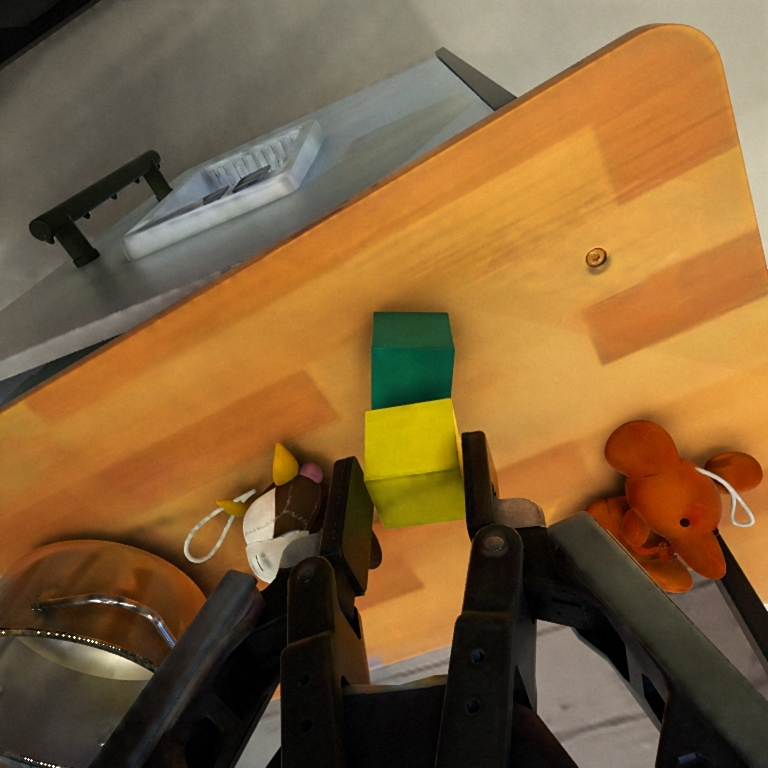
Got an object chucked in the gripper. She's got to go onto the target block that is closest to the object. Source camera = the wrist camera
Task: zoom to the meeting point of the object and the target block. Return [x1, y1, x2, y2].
[290, 320, 540, 570]
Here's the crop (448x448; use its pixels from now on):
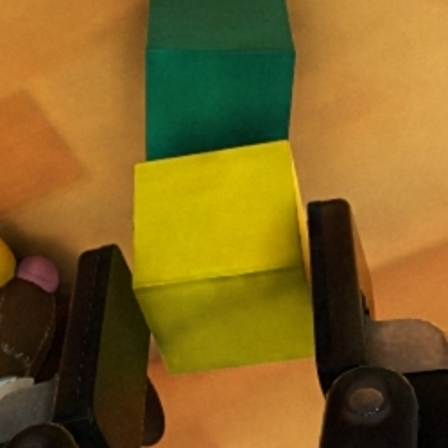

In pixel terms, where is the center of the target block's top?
(218, 114)

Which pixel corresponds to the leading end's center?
(224, 199)

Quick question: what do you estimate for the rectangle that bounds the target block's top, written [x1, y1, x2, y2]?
[144, 48, 297, 174]

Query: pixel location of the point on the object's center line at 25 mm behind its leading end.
(230, 306)

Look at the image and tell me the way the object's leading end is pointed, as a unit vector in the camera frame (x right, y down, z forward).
[-0.01, -0.71, 0.71]

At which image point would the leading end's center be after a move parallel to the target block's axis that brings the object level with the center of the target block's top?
(222, 160)

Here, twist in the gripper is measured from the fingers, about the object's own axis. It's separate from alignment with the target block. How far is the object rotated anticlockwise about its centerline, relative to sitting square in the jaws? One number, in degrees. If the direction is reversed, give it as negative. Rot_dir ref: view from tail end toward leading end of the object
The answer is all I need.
-5

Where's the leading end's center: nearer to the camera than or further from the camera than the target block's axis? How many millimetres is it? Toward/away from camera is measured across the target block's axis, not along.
Further, 11 mm

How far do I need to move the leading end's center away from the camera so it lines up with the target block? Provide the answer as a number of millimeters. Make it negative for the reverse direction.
-11

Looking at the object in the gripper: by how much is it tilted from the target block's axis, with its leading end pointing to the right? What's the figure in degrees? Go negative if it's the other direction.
0

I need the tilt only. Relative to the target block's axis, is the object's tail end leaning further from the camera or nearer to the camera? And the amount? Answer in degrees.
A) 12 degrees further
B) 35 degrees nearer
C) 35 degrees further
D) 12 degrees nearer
A

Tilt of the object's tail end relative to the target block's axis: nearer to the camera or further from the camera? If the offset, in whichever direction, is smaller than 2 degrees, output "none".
Further

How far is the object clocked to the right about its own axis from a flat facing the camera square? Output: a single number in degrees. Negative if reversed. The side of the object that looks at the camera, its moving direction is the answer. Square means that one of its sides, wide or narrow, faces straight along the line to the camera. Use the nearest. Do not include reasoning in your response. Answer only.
-8

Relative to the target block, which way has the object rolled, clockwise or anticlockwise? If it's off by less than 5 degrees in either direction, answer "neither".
Anticlockwise

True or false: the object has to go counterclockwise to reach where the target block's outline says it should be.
False.
